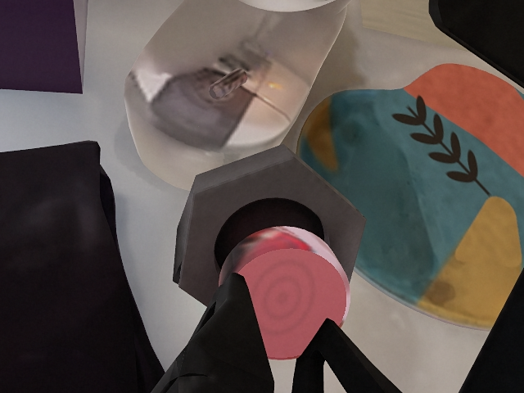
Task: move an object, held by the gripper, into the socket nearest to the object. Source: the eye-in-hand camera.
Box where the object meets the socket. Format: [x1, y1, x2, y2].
[160, 133, 420, 393]
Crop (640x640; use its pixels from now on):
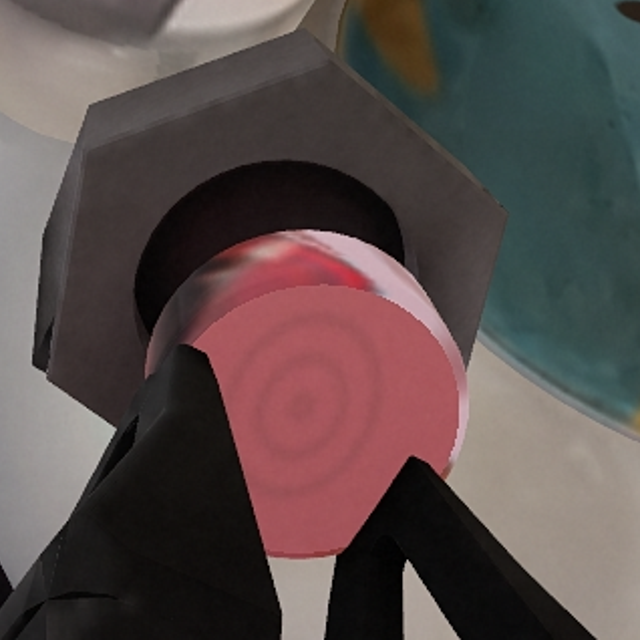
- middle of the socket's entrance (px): (278, 297)
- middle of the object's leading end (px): (294, 365)
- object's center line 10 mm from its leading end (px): (304, 396)
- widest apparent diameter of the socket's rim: 289 px
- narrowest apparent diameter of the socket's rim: 262 px
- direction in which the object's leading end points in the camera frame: [-0.10, -0.29, 0.95]
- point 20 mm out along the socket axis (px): (294, 351)
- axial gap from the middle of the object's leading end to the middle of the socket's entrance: 12.3 mm
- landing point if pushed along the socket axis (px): (284, 332)
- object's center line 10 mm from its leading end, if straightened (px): (303, 396)
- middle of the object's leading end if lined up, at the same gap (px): (287, 329)
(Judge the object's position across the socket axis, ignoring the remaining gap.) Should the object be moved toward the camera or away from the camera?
toward the camera
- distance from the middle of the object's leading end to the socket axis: 6.5 mm
